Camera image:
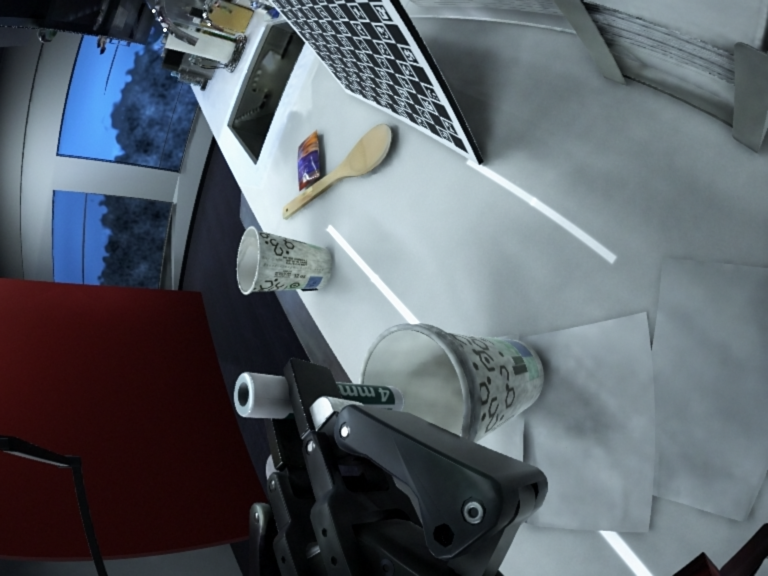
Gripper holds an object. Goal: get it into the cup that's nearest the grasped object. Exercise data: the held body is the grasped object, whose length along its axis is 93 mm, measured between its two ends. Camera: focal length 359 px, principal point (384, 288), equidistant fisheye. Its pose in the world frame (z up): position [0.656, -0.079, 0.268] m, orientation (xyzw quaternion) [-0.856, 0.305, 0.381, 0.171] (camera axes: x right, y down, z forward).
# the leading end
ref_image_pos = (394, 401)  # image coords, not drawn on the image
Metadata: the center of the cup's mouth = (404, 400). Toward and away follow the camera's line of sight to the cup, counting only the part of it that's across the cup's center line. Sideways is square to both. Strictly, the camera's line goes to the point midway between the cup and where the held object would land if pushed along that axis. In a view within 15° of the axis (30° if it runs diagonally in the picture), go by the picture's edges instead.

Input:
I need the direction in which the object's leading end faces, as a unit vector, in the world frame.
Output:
[-0.21, -0.06, -0.98]

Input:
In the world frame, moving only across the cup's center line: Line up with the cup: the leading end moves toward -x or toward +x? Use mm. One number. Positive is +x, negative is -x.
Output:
0.4

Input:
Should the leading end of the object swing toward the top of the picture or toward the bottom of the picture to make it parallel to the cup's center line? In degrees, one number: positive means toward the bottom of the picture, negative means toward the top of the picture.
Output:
-7

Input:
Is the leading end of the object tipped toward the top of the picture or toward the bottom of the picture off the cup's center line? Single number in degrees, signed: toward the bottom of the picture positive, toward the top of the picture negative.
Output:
7

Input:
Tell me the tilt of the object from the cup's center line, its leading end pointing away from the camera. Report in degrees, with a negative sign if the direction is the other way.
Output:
10

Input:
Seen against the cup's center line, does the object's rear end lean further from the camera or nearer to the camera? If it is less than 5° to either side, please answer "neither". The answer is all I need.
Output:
Nearer

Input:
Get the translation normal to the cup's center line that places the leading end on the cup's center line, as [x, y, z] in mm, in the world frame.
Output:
[0.4, -0.8, 0.0]
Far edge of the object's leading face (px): (383, 403)
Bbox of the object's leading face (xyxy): [383, 388, 405, 415]
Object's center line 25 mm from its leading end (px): (363, 401)
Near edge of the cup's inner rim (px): (461, 388)
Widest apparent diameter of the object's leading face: 28 px
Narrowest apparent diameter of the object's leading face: 22 px
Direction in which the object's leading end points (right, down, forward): [0.65, 0.24, 0.72]
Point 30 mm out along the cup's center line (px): (363, 409)
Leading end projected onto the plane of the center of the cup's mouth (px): (403, 399)
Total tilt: 13°
